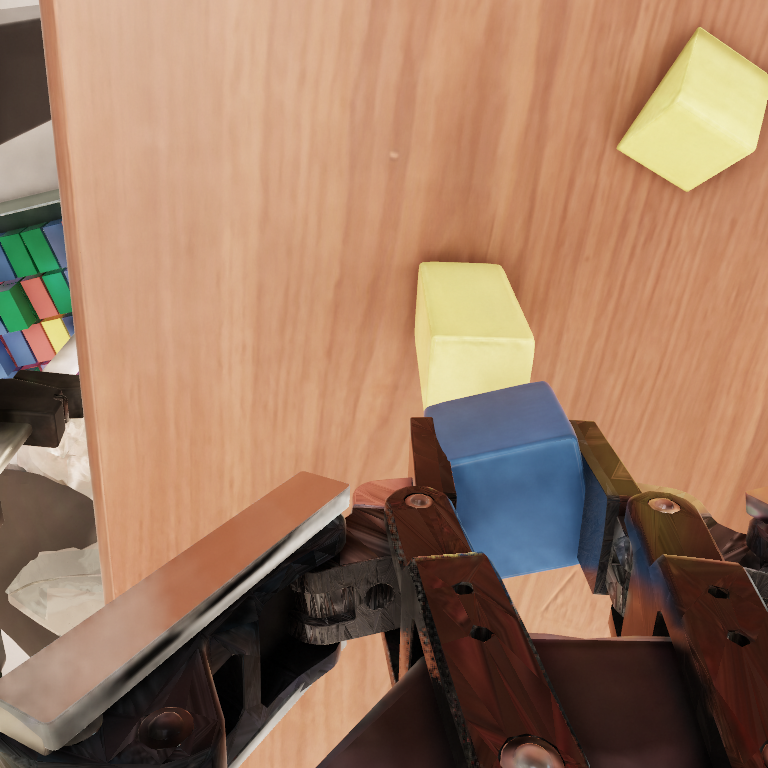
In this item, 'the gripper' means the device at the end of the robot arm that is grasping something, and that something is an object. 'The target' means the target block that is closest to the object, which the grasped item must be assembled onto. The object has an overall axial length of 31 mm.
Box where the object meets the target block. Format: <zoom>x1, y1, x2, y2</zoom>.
<zoom>350, 300, 680, 630</zoom>
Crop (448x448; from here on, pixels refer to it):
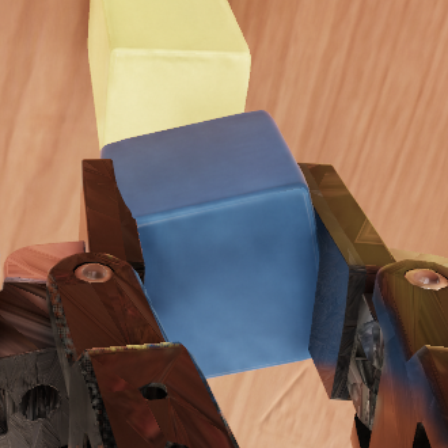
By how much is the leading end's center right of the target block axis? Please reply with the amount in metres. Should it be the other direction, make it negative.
0.000
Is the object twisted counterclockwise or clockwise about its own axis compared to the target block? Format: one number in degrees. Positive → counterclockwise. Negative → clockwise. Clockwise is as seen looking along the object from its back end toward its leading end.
15.6
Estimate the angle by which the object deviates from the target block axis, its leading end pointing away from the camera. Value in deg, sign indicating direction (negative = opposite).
7.6
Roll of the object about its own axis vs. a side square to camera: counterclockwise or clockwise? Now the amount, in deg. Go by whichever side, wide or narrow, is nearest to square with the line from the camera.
Clockwise, 3.6°
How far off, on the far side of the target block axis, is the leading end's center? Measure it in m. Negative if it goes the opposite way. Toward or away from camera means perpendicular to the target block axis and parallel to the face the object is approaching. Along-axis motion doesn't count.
-0.002
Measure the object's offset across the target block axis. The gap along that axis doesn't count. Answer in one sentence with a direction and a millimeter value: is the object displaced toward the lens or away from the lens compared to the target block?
It is displaced 2 mm toward the lens.
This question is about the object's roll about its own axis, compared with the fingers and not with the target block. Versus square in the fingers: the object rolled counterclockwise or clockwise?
Counterclockwise
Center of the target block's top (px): (175, 115)
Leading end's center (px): (196, 199)
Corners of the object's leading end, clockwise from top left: (95, 141), (268, 104), (293, 255), (130, 288)
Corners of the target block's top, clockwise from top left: (110, 49), (255, 53), (235, 175), (100, 172)
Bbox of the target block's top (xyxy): [100, 49, 255, 175]
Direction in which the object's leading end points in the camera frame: [0.01, -0.38, 0.93]
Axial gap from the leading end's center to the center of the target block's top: 0.034 m
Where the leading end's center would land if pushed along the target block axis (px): (172, 105)
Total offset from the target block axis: 0.002 m
